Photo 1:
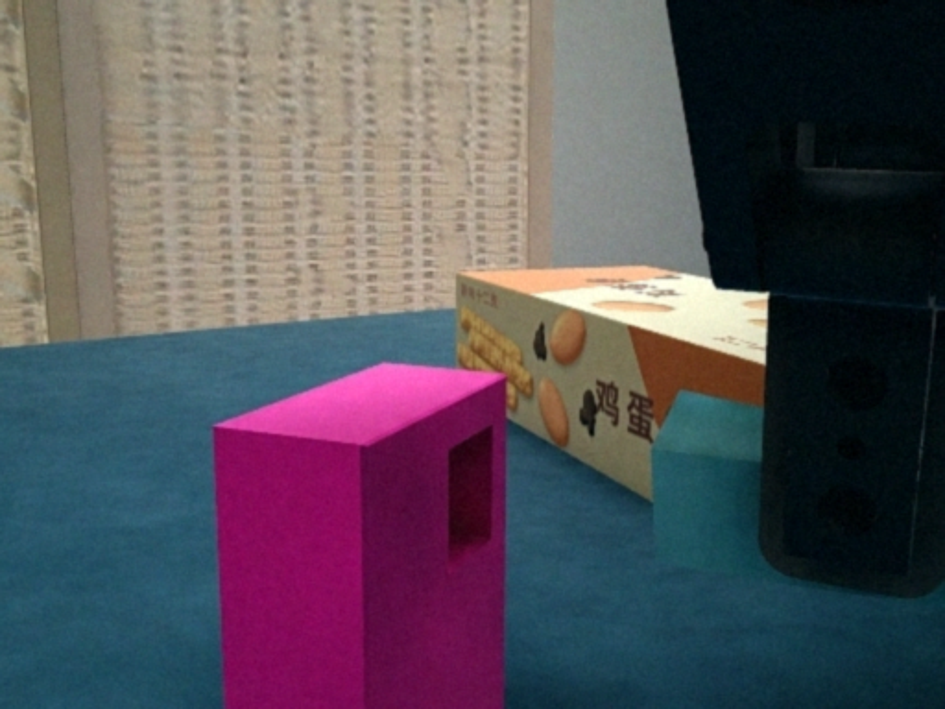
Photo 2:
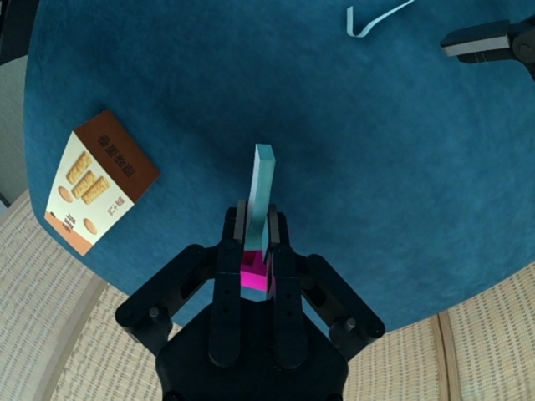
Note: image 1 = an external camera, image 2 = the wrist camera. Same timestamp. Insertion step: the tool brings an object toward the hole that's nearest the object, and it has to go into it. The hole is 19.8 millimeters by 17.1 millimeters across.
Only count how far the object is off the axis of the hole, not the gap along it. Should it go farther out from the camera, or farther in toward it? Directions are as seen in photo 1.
Farther out from the camera, 6.5 mm.
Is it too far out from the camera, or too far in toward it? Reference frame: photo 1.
Too far in toward the camera, 6.5 mm.
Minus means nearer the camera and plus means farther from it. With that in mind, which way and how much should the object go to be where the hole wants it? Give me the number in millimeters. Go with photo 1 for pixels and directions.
+6.5 mm
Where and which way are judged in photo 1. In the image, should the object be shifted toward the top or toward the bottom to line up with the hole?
Toward the bottom
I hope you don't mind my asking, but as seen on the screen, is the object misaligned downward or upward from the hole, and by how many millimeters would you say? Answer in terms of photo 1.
Upward, 7.1 mm
